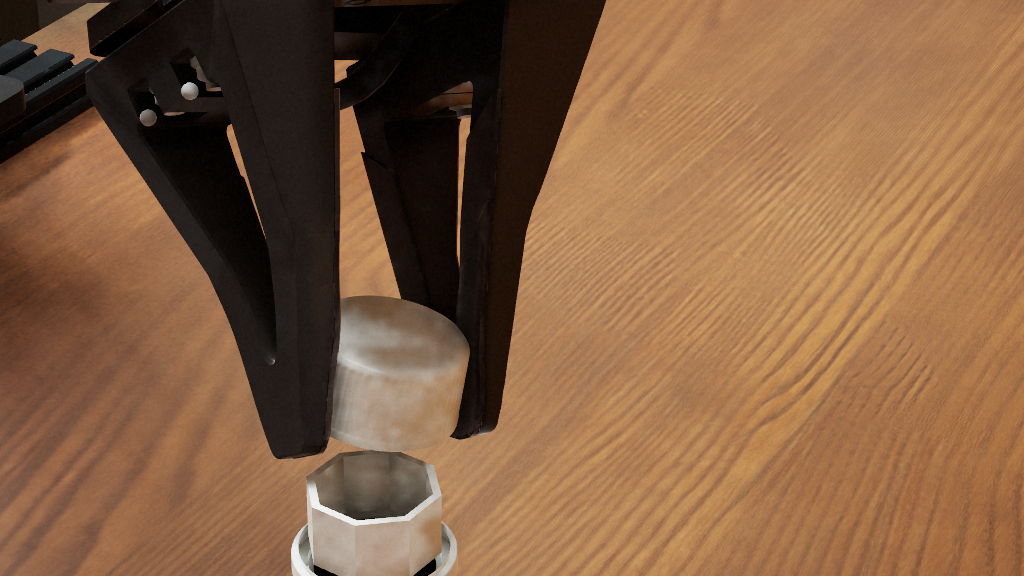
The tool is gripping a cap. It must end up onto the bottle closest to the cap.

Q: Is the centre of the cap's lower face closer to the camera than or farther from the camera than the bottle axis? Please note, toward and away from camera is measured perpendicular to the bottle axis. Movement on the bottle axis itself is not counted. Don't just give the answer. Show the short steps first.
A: Bottom at (376, 407), bottle at (373, 485)
Gap along the axis ≈ 6.2 mm
Pushed straight on, it lands at (376, 436)
Its miss has a component of 49.4 px farther from the camera
Scale that way ≈ 3.12 px/mm
Offset = 49.4 / 3.12 = 15.8 mm
So: farther
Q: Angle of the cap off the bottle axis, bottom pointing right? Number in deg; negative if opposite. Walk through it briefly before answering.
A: Bottom at (376, 407)
10 mm back along its center line: (385, 360)
If it were straight, that would be at (375, 360)
The difference has a component of 10.1 px right
At about 5.61 px/mm, that's 10.1 / 5.61 = 1.8 mm
Its rear end leans asin(1.8 / 10) = 10° that way, so its bottom points left
So: -10
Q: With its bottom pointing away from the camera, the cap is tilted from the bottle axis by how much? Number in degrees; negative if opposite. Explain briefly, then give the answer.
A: Bottom at (376, 407)
10 mm back along its center line: (385, 360)
If it were straight, that would be at (375, 360)
The difference has a component of 0.7 px farther from the camera
At about 2.92 px/mm, that's 0.7 / 2.92 = 0.2 mm
Its rear end leans asin(0.2 / 10) = 1° that way, so its bottom points closer to the camera
So: -1
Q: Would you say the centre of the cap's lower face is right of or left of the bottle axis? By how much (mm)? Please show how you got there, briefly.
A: Bottom at (376, 407), bottle at (373, 485)
Gap along the axis ≈ 6.2 mm
Pushed straight on, it lands at (376, 436)
Its miss has a component of 4.1 px right
Scale that way ≈ 5.6 px/mm
Offset = 4.1 / 5.6 = 0.7 mm
So: right, 0.7 mm
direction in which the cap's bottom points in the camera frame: [-0.19, 0.87, 0.46]
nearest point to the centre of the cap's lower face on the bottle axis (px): (372, 456)
